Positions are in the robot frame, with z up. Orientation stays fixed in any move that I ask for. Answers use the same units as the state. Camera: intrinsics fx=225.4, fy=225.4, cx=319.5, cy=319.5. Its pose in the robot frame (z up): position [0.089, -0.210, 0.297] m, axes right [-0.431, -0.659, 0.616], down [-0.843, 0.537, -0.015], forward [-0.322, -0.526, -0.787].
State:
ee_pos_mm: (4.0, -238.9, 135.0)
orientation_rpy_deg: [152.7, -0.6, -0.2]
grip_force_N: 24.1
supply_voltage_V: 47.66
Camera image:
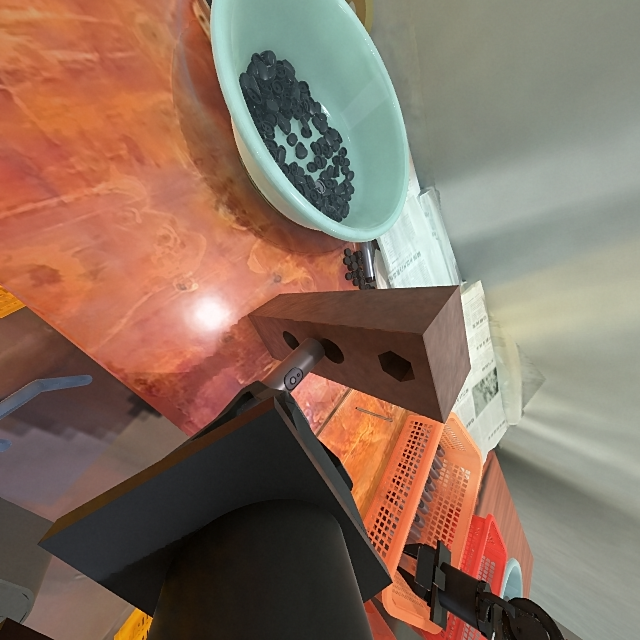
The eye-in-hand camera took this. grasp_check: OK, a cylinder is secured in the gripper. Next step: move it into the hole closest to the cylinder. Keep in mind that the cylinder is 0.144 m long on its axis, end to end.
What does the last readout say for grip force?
24.1 N

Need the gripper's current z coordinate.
135.0 mm
